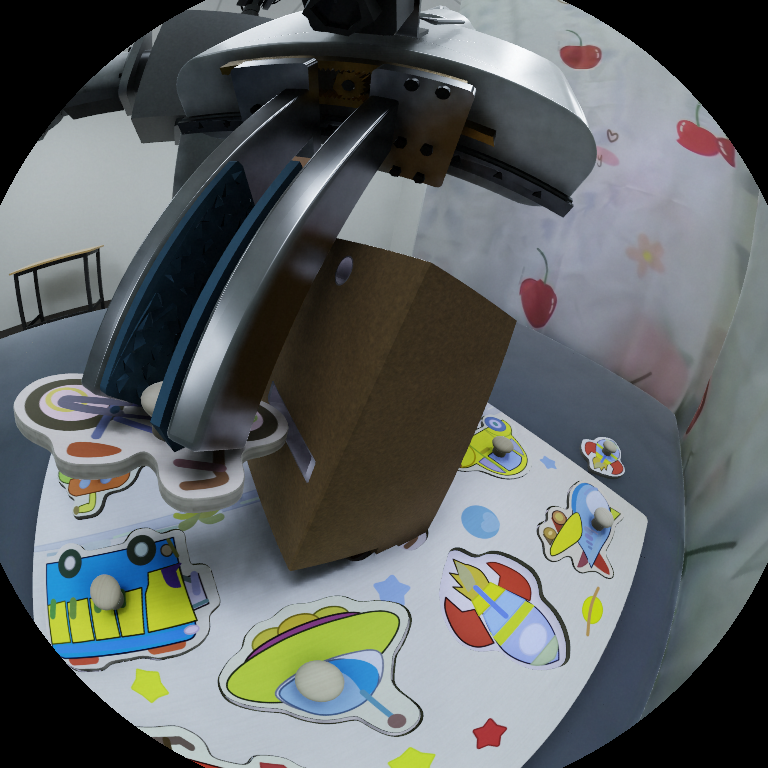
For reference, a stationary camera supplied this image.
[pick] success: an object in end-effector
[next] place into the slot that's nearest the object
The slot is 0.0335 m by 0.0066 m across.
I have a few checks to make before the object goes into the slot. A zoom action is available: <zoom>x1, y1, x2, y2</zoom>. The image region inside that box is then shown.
<zoom>0, 220, 410, 630</zoom>
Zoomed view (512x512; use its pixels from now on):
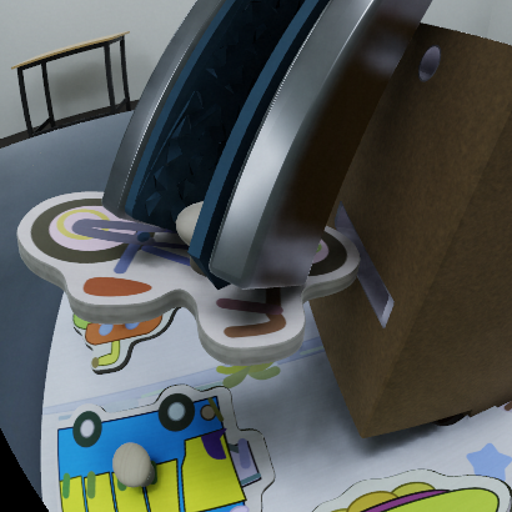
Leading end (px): [355, 252]
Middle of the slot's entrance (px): [357, 256]
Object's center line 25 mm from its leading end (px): [239, 244]
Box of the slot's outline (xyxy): [335, 205, 389, 321]
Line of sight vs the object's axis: 68.4°
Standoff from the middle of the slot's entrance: 1 mm
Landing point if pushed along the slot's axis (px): [360, 253]
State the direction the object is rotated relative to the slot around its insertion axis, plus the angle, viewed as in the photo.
counterclockwise, 9.4°
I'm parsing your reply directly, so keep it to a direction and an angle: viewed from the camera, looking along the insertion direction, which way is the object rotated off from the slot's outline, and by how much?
counterclockwise 9.4°
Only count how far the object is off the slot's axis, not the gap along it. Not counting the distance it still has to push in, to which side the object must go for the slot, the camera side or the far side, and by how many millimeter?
To the far side, 2 mm.
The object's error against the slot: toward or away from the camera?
Toward
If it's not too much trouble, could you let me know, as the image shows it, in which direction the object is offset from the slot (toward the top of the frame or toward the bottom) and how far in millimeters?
Toward the top of the frame, 1 mm
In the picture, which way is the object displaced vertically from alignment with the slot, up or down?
Up
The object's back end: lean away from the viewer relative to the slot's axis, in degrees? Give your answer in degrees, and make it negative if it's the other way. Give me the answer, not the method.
1.1
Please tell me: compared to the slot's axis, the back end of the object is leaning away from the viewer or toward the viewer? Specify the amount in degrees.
Away, 1.1°
